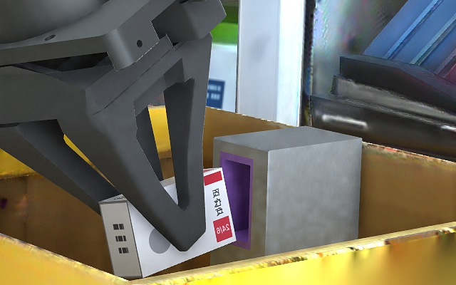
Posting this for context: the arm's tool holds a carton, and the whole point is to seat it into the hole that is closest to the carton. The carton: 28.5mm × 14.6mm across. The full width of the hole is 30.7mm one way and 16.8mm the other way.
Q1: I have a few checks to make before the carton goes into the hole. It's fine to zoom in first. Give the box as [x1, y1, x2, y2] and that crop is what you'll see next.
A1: [70, 15, 340, 285]
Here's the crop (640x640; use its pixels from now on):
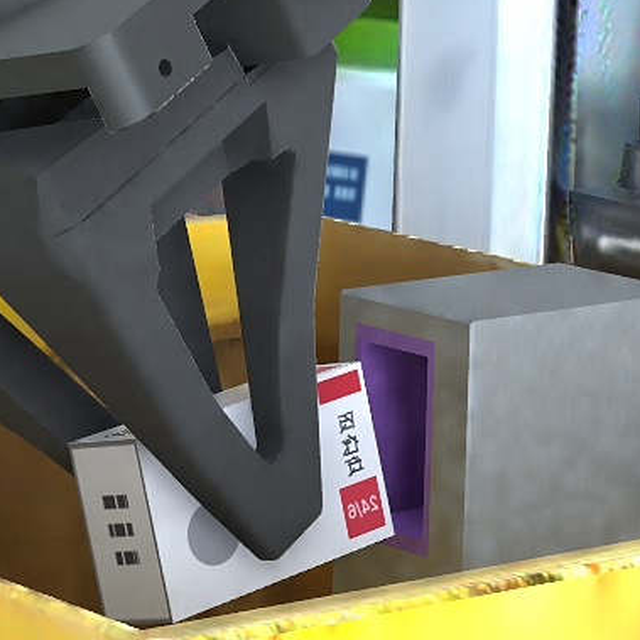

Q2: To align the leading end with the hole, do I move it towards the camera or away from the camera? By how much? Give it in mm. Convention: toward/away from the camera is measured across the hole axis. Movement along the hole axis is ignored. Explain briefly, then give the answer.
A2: Leading end at (347, 449), hole at (391, 439)
Gap along the axis ≈ 15.3 mm
Pushed straight in, it lands at (419, 437)
Its miss has a component of 27.3 px towards the camera
Scale that way ≈ 3.93 px/mm
Offset = 27.3 / 3.93 = 6.9 mm
Final answer: away, 6.9 mm

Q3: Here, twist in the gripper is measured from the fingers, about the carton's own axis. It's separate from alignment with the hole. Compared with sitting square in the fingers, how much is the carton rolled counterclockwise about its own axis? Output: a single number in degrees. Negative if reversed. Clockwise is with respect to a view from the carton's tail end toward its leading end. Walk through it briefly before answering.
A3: Across its leading end, its midline runs from (330, 362) to (364, 535)
Square in the fingers, that would run from (332, 362) to (363, 535)
So it's rolled about 1° counterclockwise
Final answer: +1

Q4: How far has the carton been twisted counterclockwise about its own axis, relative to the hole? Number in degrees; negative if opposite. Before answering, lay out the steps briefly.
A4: Across its leading end, its midline runs from (330, 362) to (364, 535)
Matched to the hole, that would run from (344, 363) to (350, 533)
So it's rolled about 12° counterclockwise
Final answer: +12

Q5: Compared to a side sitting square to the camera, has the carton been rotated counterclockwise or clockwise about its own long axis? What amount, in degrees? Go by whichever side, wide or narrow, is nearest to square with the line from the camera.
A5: clockwise, 12°

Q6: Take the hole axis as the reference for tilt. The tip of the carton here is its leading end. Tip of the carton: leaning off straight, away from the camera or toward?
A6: Away
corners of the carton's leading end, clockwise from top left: (296, 365), (364, 359), (399, 533), (331, 536)
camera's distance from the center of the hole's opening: 63.7 cm
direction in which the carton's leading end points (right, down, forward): [0.63, -0.21, 0.75]
